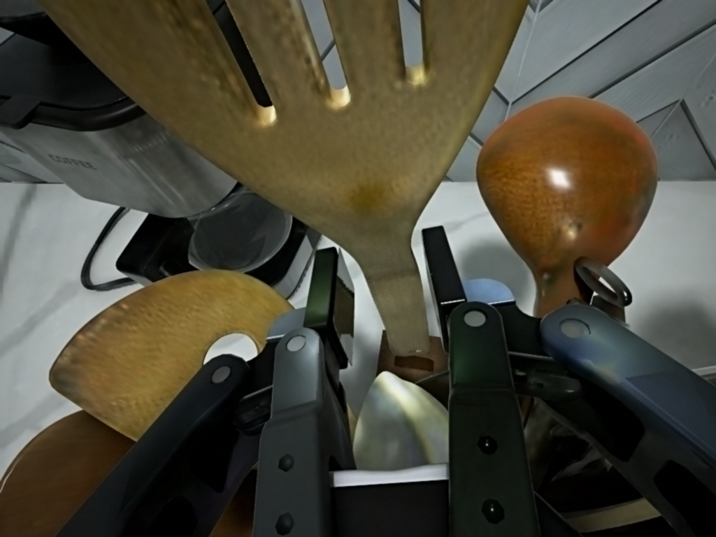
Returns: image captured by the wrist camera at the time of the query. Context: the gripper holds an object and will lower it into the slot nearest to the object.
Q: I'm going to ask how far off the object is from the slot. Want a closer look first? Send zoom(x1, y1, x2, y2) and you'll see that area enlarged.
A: zoom(350, 290, 460, 400)
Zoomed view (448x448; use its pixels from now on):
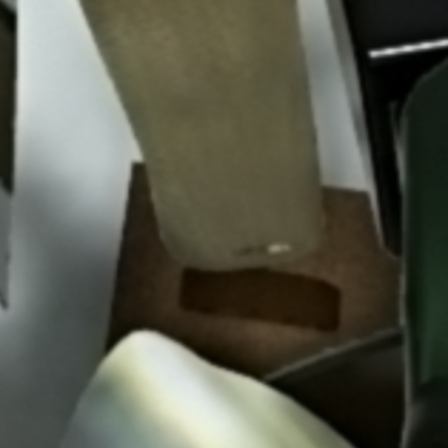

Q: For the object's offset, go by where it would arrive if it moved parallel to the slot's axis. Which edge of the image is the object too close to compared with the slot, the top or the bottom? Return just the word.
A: top

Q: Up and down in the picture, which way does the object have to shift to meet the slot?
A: Down

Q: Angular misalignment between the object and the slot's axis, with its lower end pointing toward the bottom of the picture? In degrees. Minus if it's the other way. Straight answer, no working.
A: -5

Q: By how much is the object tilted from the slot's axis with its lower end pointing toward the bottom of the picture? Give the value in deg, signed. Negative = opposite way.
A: -5

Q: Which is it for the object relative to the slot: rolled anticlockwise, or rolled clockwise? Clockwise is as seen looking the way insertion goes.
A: Anticlockwise

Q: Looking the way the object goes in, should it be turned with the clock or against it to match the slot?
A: With it

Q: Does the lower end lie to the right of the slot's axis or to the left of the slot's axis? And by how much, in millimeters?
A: 1.0 mm left

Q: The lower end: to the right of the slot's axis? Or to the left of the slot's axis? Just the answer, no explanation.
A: Left

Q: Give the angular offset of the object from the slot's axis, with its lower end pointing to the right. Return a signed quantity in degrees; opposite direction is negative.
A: +5

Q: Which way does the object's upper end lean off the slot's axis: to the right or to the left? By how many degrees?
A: 5° left

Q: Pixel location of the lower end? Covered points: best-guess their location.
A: [254, 252]

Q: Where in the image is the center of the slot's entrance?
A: [259, 294]

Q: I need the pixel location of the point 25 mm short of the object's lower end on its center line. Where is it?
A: [245, 226]

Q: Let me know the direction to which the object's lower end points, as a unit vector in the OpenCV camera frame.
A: [0.20, 0.40, 0.90]

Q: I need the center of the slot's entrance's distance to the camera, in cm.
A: 30.0 cm

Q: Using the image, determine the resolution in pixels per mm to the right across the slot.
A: 5.1

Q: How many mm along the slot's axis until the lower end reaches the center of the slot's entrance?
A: Unclear when looking along the axis: about 0 to 30 mm. A look from the side would settle it.

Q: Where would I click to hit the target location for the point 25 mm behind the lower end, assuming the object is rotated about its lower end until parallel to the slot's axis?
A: [257, 214]

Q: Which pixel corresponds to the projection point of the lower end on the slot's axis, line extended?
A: [261, 276]

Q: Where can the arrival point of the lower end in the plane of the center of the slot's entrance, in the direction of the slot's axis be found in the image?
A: [253, 272]

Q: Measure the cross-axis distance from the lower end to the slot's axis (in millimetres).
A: 4.6
